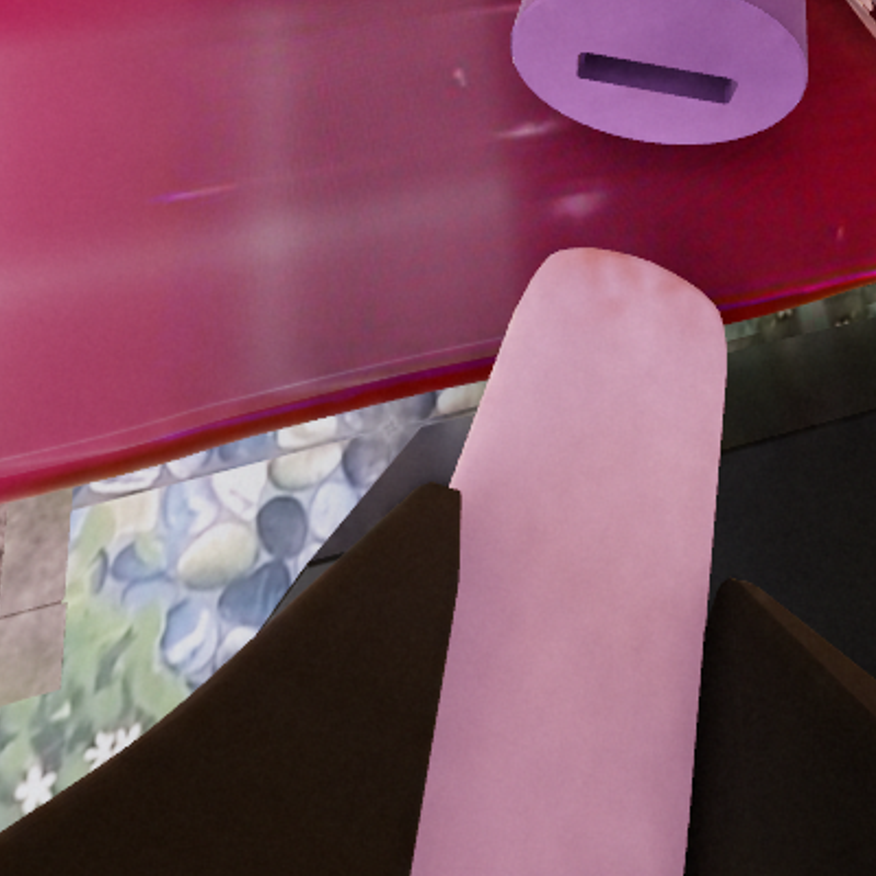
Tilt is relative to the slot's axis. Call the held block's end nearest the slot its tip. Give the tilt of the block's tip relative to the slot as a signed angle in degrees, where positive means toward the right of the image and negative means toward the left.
+4°

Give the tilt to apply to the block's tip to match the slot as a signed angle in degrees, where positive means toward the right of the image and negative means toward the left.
-4°

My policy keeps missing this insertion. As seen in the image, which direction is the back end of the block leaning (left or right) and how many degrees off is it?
Left, 4 degrees

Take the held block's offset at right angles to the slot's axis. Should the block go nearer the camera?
No

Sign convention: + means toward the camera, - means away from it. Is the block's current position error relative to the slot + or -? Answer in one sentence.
The error is +.

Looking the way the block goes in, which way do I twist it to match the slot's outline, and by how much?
Counterclockwise, 11°

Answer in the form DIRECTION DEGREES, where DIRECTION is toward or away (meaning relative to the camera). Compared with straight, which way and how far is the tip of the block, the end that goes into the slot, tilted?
away 14

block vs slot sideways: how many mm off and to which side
1.0 mm, right

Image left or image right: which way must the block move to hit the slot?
Image left
